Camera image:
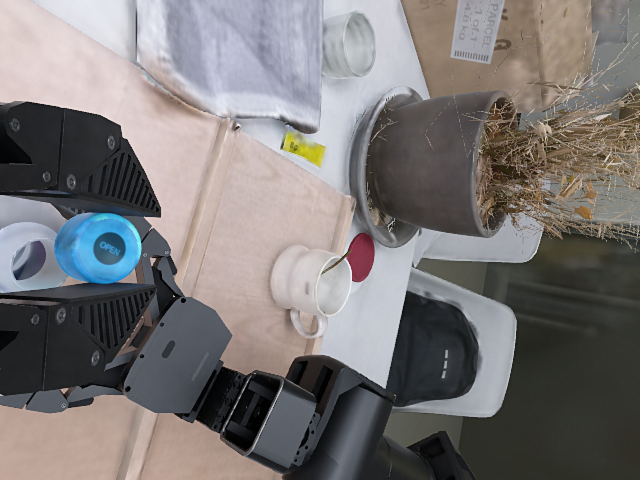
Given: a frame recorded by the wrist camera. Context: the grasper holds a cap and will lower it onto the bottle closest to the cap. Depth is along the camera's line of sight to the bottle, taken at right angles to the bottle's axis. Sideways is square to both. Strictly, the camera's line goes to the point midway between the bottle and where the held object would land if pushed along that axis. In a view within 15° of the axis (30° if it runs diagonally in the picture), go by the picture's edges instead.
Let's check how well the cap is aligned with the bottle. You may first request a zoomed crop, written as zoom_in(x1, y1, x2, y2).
zoom_in(0, 110, 210, 320)
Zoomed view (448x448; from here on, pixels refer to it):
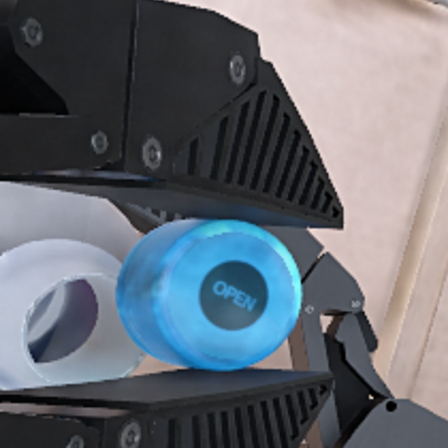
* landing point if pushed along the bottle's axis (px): [184, 289]
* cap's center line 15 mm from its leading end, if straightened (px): [230, 303]
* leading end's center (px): [194, 292]
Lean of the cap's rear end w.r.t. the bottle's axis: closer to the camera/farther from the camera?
closer
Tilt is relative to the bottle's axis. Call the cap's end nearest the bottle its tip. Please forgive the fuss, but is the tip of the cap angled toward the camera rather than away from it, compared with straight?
No
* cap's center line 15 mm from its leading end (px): [229, 295]
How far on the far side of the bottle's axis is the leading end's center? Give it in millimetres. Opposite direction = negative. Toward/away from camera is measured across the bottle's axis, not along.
+14.1
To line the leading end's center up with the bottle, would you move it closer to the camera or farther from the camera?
closer
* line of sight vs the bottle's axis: 23 deg
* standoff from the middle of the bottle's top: 4.2 mm
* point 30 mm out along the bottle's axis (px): [159, 358]
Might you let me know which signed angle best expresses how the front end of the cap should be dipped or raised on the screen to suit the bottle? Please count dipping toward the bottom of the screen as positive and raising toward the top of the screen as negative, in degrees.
-5°
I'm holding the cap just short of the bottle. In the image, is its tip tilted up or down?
Down
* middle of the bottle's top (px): [89, 331]
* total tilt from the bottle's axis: 6 deg
